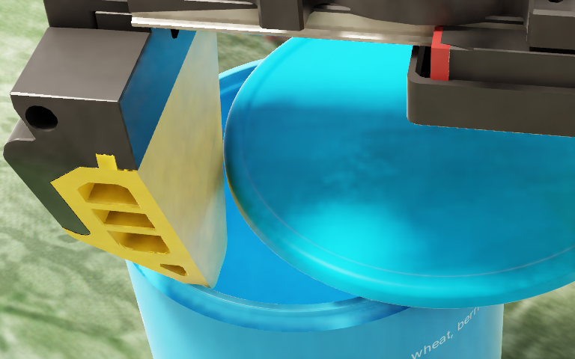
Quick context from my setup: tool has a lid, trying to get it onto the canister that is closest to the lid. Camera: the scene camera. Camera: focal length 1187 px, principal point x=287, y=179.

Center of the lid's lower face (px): x=441, y=140
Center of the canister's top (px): x=307, y=166
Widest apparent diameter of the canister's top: 374 px
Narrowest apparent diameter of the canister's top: 258 px
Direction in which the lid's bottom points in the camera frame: [0.09, 0.71, 0.70]
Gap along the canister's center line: 10 mm
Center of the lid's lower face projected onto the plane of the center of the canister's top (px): x=441, y=171
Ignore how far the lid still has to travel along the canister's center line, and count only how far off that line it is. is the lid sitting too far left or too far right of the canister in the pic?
too far right
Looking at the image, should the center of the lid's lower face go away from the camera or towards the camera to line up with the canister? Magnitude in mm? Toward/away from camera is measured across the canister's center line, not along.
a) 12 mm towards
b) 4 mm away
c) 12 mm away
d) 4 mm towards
b
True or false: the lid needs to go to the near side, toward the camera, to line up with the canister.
False
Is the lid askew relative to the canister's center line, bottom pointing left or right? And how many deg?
0.5° left
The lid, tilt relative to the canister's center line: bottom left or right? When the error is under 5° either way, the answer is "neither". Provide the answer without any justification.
neither
